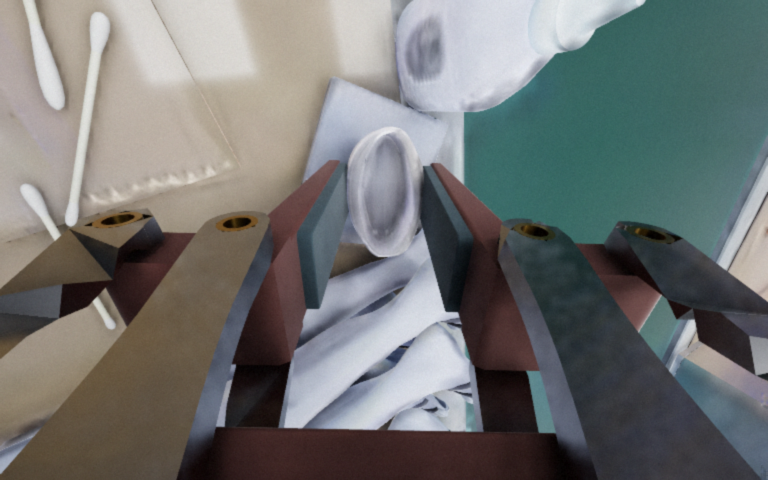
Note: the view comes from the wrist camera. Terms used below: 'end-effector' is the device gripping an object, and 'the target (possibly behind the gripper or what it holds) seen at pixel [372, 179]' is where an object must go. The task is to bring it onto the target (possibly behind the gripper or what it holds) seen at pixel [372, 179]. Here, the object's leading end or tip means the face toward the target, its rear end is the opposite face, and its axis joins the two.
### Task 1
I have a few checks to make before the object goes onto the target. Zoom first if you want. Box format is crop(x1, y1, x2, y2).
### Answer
crop(180, 0, 520, 340)
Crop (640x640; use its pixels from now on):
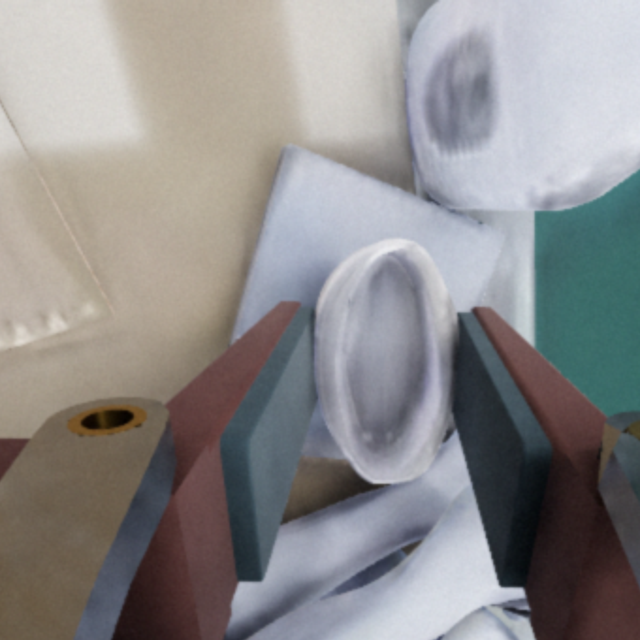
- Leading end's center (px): (376,352)
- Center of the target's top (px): (361,337)
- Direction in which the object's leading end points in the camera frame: [-0.18, -0.43, 0.88]
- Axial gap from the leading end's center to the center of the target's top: 0.0209 m
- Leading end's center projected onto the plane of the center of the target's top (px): (346,332)
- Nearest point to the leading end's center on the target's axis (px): (392,357)

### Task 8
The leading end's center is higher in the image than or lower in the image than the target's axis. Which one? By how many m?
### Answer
0.0016 m higher

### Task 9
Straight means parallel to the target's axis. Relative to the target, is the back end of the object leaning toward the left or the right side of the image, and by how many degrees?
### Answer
Toward the left side, 11.8 degrees

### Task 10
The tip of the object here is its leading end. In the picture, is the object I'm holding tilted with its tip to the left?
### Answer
No

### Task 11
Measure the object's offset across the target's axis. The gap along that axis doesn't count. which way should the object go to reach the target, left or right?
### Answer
right

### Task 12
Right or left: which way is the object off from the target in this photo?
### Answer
It's off to the left.
